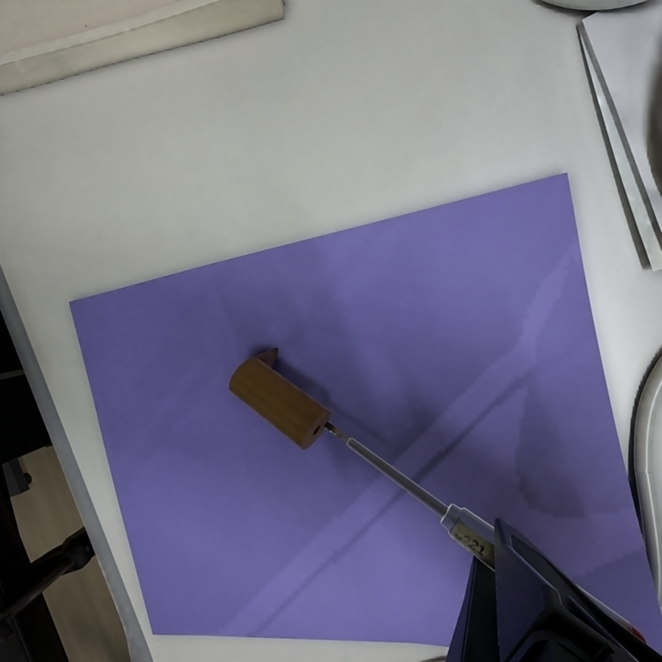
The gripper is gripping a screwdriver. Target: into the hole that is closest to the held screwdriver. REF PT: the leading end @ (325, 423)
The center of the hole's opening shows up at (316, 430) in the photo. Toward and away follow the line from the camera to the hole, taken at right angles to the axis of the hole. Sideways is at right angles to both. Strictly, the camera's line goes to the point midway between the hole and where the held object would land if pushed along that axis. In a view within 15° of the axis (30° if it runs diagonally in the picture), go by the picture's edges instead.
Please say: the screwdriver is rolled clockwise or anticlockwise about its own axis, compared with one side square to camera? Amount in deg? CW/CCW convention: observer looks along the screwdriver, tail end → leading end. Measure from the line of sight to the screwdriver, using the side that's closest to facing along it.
Can't tell exactly from this view: somewhere between 24° clockwise and 25° anticlockwise. A closer look or another angle would help.
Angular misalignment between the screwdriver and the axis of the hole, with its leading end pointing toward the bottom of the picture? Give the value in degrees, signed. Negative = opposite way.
0
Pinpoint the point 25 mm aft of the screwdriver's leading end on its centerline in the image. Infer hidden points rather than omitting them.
(367, 454)
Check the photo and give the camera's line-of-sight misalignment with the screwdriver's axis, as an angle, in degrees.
75
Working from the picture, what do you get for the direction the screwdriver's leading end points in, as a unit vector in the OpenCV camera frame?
[-0.79, -0.49, 0.37]
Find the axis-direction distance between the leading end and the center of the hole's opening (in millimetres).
1.8
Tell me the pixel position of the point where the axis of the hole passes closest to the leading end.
(319, 432)
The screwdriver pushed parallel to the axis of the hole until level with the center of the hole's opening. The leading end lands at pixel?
(322, 421)
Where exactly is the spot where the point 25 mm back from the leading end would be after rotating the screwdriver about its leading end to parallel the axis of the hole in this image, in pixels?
(367, 454)
